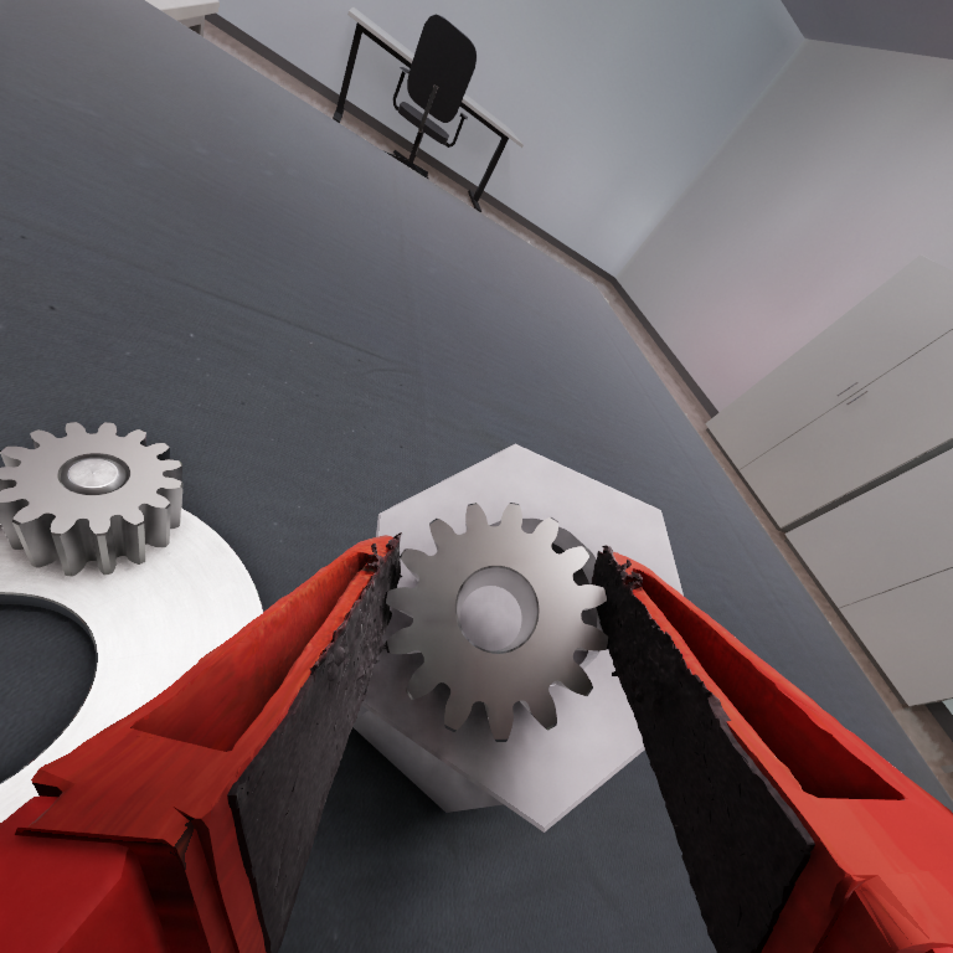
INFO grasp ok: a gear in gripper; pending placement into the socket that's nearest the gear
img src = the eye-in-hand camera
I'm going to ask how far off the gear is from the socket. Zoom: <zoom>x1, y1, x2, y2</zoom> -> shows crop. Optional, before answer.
<zoom>240, 470, 630, 860</zoom>
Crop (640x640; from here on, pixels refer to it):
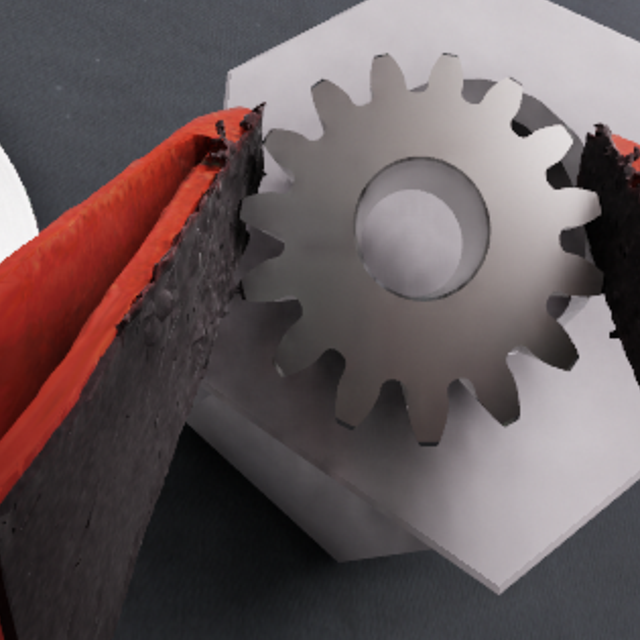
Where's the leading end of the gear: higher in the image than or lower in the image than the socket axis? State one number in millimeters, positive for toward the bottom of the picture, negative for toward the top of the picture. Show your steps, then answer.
Leading end at [411, 241], socket at [470, 204]
Gap along the axis ≈ 7.1 mm
Pushed straight in, it lands at [410, 249]
Its miss has a component of 45.1 px toward the bottom of the picture
Scale that way ≈ 6.42 px/mm
Offset = 45.1 / 6.42 = 7.0 mm
=> 7.0
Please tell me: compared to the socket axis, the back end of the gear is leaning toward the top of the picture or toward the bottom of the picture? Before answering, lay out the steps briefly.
Leading end at [411, 241]
20 mm back along its center line: [419, 229]
If it were straight, that would be at [417, 213]
The difference has a component of 16.6 px toward the bottom of the picture
At about 8.47 px/mm, that's 16.6 / 8.47 = 2.0 mm
Its back end leans asin(2.0 / 20) = 6° that way, so its leading end points toward the top of the picture
=> down
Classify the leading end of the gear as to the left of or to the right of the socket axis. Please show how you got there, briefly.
Leading end at [411, 241], socket at [470, 204]
Gap along the axis ≈ 7.1 mm
Pushed straight in, it lands at [410, 249]
Its miss has a component of 61.9 px to the left
Scale that way ≈ 6.18 px/mm
Offset = 61.9 / 6.18 = 10.0 mm
=> left
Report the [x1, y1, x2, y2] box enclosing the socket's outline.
[333, 78, 607, 359]
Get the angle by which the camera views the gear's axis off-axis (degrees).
5°
